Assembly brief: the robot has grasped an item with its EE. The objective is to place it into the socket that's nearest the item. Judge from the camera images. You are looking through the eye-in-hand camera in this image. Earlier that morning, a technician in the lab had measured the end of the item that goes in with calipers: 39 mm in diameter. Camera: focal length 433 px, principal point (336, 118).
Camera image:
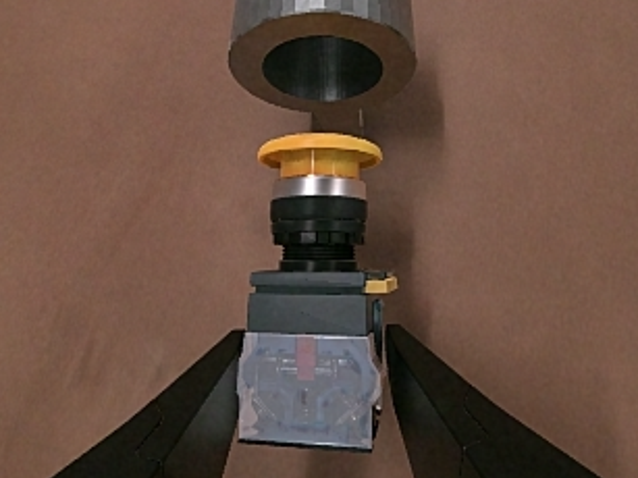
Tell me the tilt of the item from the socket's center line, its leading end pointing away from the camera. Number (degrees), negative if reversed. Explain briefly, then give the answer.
If it were straight, the item would be seen about 67° from end-on
It's seen about 75° from end-on
Its back end leans 75 - 67 = 8° further from the camera, so its leading end points nearer to the camera
Answer: -8
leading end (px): (320, 143)
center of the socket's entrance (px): (322, 72)
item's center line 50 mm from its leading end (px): (318, 312)
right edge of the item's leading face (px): (371, 143)
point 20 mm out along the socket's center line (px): (321, 124)
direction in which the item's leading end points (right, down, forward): [0.00, -0.95, 0.31]
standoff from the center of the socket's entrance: 26.8 mm
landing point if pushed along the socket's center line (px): (321, 72)
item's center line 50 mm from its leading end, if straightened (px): (317, 313)
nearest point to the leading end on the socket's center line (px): (321, 143)
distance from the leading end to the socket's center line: 0.4 mm
